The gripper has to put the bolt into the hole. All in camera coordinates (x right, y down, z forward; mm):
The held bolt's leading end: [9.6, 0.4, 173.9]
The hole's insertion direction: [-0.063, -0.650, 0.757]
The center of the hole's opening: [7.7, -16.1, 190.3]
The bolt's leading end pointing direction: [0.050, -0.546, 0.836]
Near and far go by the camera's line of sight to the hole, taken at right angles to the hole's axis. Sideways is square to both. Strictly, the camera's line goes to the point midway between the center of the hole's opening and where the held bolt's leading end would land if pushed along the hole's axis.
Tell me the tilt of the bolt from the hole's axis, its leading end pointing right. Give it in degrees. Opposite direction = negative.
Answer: 5
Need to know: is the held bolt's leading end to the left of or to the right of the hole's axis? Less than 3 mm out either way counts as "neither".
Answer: neither
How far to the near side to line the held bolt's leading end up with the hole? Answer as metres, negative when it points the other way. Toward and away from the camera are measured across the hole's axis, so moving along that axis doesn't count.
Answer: 0.002
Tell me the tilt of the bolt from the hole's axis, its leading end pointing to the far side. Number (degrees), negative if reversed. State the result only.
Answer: 8
